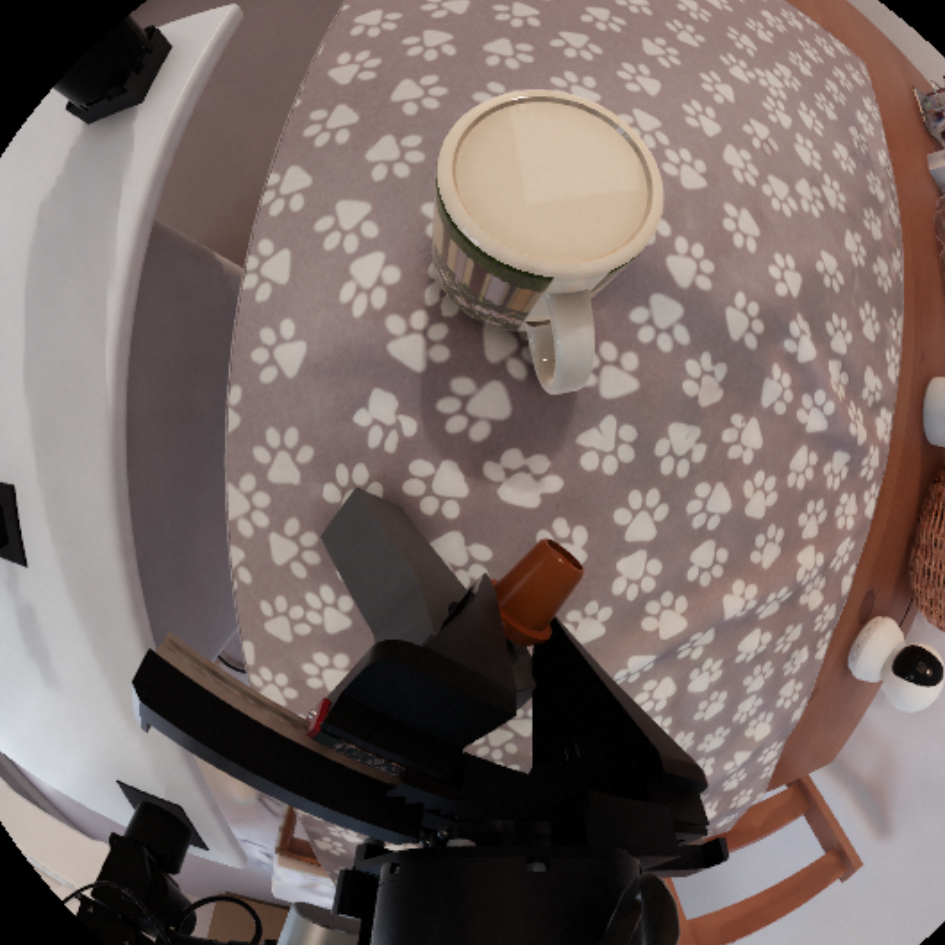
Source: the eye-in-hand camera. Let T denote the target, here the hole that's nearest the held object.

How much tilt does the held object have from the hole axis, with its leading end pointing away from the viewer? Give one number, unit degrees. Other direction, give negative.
6

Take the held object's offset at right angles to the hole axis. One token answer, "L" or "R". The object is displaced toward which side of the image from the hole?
R

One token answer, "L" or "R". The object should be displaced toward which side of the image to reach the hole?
L

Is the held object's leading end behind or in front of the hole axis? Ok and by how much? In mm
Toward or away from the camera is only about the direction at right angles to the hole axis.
Behind, 3.5 mm

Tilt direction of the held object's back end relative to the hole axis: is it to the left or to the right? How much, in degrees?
Left, 1 degree

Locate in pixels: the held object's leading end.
(507, 620)

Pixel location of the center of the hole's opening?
(483, 633)

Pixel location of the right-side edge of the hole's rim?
(517, 663)

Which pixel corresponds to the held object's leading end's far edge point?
(516, 610)

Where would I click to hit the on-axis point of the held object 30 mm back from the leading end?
(560, 560)

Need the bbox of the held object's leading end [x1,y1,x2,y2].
[477, 595, 535, 647]

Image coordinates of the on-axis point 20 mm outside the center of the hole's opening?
(520, 594)

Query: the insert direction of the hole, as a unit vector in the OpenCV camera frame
[-0.65, 0.76, 0.07]

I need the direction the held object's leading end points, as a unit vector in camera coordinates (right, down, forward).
[-0.61, 0.78, 0.16]

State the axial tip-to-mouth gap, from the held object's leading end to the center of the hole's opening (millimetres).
8.5 mm

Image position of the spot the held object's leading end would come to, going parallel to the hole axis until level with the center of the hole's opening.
(492, 636)

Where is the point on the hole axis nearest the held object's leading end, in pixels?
(499, 617)
